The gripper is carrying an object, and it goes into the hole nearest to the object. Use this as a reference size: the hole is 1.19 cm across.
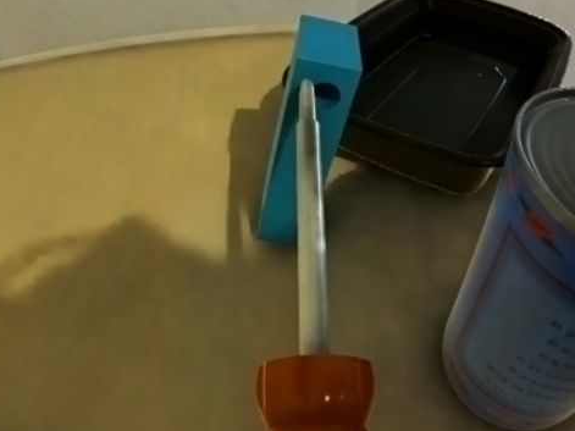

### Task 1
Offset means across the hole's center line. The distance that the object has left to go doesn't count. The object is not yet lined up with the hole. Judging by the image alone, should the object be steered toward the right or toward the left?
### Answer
Toward the right
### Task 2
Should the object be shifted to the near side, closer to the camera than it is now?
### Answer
No
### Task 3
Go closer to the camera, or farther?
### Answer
Farther.
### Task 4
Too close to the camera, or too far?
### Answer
Too close.
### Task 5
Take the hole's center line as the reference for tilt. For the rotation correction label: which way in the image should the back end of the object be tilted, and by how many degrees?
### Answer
Left, 3°
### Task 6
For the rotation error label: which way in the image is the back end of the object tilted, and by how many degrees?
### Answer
Right, 3°
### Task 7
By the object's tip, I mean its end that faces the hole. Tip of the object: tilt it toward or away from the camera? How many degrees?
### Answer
Away, 12°
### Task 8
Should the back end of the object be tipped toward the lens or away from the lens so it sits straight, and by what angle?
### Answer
Toward the lens, 12°
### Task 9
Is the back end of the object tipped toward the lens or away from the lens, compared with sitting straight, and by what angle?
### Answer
Away from the lens, 12°
